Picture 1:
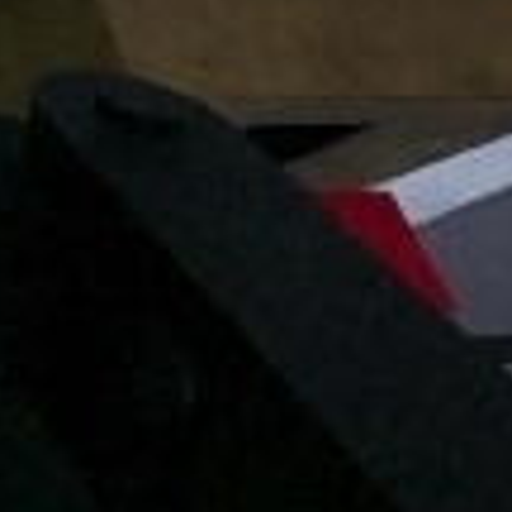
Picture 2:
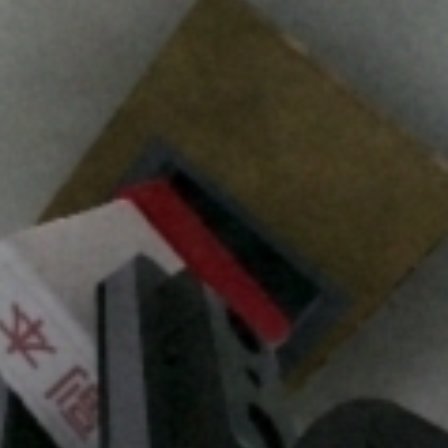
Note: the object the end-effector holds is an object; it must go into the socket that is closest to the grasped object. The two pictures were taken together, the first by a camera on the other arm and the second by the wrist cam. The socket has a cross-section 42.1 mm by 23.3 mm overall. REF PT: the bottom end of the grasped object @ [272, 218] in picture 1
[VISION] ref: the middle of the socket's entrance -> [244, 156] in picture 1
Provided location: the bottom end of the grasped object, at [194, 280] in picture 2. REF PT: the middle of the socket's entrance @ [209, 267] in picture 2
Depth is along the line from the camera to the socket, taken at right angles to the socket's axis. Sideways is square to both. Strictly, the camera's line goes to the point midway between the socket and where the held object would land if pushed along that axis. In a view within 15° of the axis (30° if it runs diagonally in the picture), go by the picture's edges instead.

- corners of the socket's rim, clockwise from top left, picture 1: [125, 186], [256, 124], [378, 123], [234, 185]
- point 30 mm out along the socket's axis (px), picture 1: [325, 324]
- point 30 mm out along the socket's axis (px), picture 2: [168, 301]
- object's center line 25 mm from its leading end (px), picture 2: [152, 306]
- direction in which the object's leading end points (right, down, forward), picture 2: [0.34, -0.14, 0.93]
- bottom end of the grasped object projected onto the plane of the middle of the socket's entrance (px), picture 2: [208, 268]
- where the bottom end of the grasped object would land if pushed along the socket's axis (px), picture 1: [242, 156]
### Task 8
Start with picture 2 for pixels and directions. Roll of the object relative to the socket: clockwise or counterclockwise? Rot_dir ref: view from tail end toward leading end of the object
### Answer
clockwise
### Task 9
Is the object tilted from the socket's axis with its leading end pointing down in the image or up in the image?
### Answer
down
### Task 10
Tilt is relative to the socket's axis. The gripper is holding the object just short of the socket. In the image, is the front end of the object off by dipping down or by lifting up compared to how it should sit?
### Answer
down
